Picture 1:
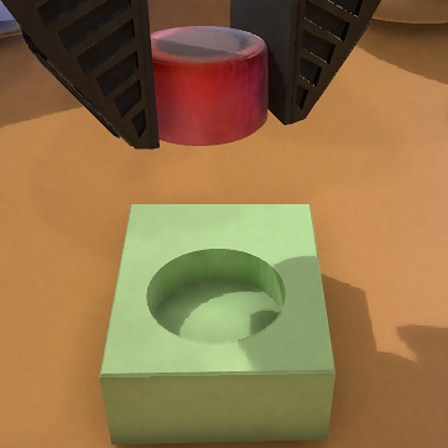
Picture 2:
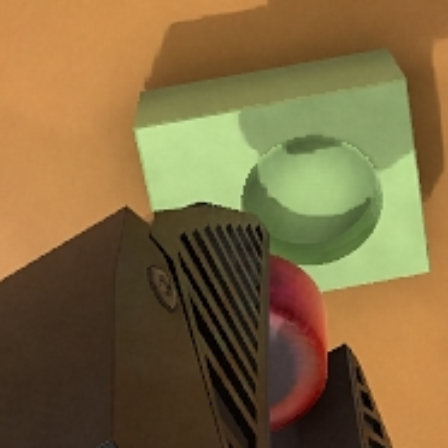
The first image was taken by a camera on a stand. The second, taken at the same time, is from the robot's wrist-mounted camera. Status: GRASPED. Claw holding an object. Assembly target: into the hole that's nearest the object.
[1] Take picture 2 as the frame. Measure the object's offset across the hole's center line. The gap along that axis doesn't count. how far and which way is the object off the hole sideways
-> 14 mm left
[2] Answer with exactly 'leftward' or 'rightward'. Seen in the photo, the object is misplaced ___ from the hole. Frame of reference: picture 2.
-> leftward
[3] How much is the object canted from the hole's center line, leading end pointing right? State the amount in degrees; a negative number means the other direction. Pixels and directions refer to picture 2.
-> +6.4
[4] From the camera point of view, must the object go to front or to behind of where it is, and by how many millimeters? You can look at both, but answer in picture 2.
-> To front, 2 mm
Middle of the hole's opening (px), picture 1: (216, 292)
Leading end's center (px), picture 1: (203, 121)
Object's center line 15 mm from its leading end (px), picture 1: (199, 43)
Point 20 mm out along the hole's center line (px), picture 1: (214, 212)
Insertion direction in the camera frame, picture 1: [-0.04, 0.78, 0.63]
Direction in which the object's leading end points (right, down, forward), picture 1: [-0.01, 0.84, 0.54]
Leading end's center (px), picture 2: (252, 312)
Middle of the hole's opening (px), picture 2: (312, 202)
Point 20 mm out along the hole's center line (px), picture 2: (324, 252)
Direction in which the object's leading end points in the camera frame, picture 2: [0.03, -0.32, 0.95]
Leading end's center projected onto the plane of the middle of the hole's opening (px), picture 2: (245, 224)
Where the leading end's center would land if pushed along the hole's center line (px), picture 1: (207, 249)
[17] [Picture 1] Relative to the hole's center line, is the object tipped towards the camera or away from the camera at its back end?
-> Away
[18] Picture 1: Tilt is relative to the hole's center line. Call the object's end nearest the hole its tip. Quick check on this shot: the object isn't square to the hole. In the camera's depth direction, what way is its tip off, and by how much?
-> Toward the camera, 6.5°
